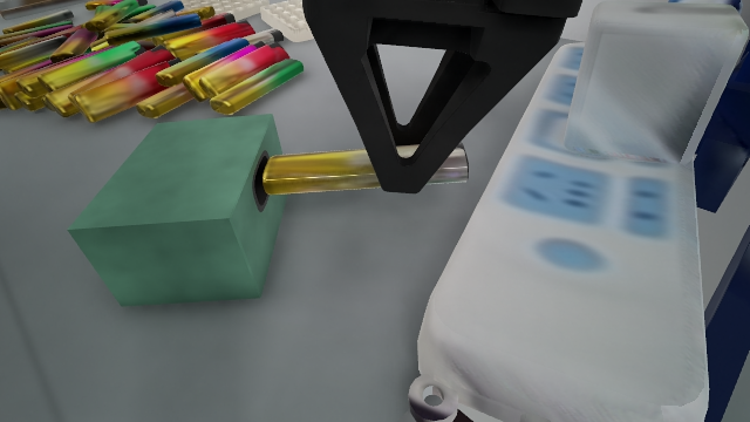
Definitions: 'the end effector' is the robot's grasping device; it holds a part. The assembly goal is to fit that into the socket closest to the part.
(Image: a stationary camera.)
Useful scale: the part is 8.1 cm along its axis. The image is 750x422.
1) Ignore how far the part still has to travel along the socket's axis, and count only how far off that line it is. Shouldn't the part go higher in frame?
No

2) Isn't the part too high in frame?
Yes
